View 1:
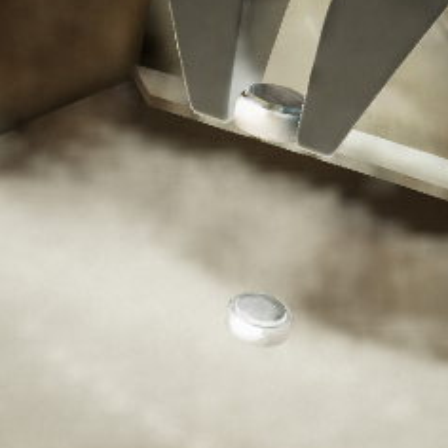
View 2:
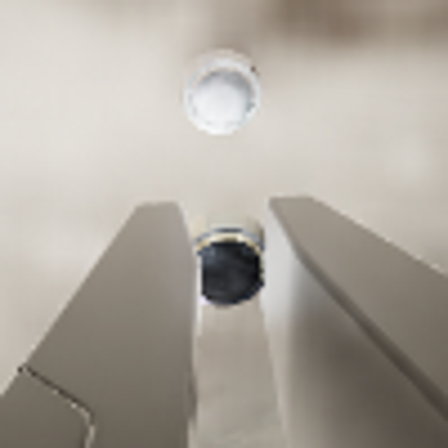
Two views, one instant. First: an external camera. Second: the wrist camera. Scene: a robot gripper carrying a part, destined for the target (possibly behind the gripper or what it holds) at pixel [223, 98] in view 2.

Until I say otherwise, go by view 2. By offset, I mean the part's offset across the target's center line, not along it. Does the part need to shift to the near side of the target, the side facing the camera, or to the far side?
near

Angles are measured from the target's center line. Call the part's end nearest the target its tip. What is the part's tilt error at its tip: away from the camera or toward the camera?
The tip is off by 4° toward the camera.

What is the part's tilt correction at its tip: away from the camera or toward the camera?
The tip needs 4° away from the camera.

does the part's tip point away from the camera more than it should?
no

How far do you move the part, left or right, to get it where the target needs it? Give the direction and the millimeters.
4 mm right
